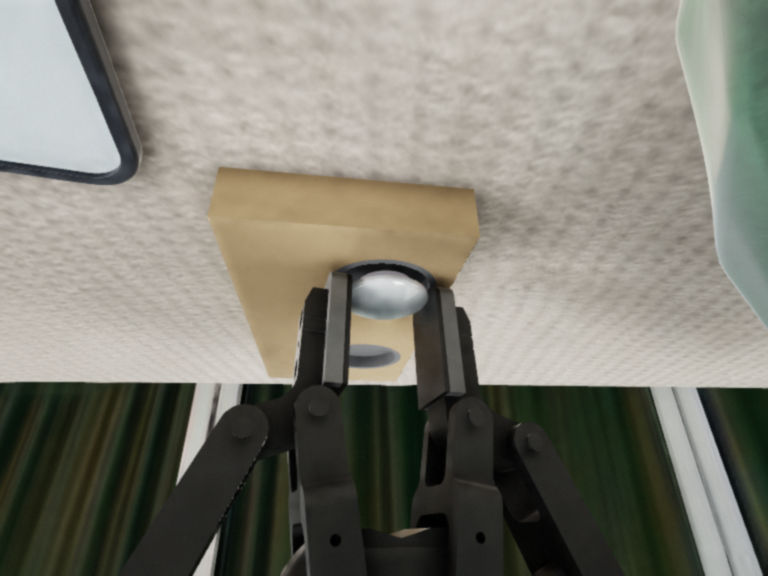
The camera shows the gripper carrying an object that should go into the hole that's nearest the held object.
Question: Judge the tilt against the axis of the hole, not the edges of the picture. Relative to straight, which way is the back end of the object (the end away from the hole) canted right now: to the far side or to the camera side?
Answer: Camera side
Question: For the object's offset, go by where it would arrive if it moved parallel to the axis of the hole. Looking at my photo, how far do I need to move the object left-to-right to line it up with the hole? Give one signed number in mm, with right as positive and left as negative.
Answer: -1.2 mm
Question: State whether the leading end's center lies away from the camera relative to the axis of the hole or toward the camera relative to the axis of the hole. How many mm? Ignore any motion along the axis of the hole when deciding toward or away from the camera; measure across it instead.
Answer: toward, 3.2 mm
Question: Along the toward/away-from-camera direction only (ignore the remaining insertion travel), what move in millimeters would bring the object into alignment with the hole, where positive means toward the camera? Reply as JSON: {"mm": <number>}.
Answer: {"mm": -3.2}
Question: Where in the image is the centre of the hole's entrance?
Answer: [381, 288]
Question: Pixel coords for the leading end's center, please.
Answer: [384, 284]
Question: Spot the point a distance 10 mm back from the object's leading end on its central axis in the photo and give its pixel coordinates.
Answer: [385, 310]
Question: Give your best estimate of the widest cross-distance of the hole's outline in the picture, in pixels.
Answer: 96 px
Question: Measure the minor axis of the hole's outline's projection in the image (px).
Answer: 45 px
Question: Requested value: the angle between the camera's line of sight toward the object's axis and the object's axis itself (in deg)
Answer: 60 deg
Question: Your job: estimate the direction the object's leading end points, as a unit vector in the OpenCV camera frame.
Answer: [-0.02, -0.87, 0.49]
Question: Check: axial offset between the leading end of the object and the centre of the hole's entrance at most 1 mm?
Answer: yes
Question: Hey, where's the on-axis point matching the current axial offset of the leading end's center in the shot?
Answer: [381, 289]
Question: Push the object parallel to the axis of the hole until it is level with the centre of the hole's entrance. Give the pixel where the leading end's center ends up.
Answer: [384, 283]
